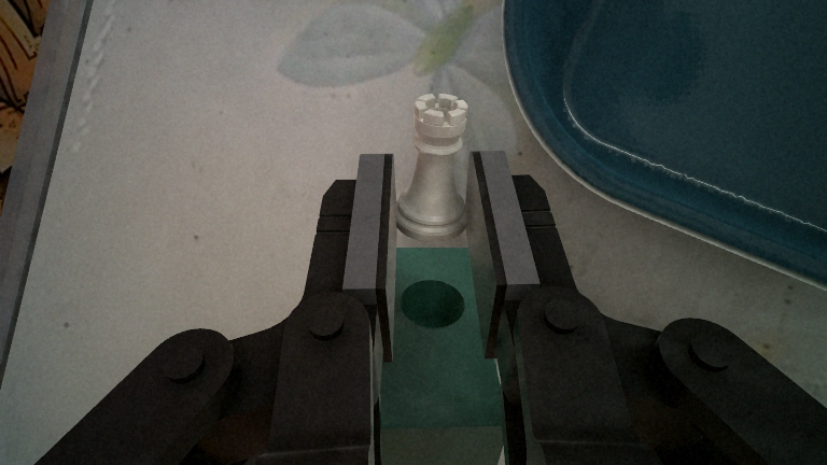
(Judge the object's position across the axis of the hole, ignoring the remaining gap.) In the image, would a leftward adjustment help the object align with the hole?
No
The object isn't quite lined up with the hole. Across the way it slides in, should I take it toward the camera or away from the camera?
away
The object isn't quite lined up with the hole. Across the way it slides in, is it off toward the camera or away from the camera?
toward
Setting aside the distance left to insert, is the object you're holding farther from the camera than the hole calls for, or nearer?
Nearer
